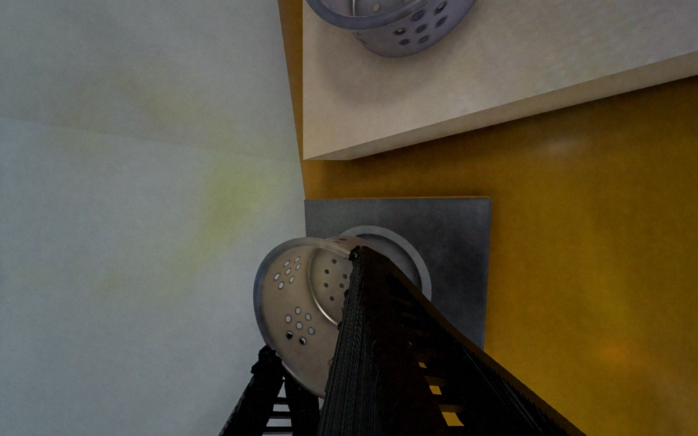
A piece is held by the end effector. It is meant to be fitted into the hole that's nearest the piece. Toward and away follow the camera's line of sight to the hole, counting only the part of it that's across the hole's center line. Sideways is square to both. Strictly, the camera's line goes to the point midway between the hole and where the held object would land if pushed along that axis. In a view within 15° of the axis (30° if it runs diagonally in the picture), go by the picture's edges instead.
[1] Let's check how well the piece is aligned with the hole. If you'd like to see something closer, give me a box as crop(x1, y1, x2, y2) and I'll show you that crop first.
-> crop(290, 130, 500, 340)
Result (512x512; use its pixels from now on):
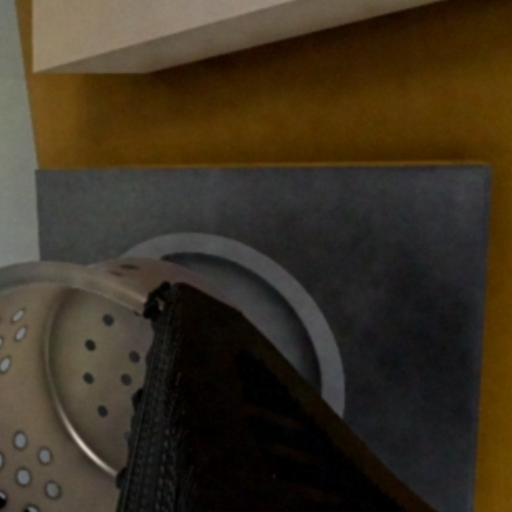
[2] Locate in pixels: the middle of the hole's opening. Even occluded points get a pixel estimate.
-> [197, 369]
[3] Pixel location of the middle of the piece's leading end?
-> [151, 379]
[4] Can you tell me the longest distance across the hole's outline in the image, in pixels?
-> 249
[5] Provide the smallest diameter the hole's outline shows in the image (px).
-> 206
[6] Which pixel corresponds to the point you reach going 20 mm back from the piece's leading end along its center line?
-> [111, 425]
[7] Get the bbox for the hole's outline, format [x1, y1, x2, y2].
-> [96, 252, 321, 484]
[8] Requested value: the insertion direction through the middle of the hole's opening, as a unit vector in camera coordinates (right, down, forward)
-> [0.45, -0.12, 0.89]
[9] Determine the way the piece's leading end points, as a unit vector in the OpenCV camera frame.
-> [0.41, -0.17, 0.90]
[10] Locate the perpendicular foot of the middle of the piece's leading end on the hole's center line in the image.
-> [154, 416]
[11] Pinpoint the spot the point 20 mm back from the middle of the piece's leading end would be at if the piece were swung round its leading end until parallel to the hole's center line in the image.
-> [108, 420]
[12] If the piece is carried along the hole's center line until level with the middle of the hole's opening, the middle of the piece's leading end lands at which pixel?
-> [195, 338]
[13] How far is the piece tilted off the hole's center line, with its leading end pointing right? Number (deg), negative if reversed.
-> -3
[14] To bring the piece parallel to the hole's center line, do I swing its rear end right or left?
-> Left
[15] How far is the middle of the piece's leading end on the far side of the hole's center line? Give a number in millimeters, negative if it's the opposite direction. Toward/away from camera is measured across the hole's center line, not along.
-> -6.4
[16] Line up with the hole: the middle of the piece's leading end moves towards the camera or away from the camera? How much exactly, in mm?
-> 6.4 mm away
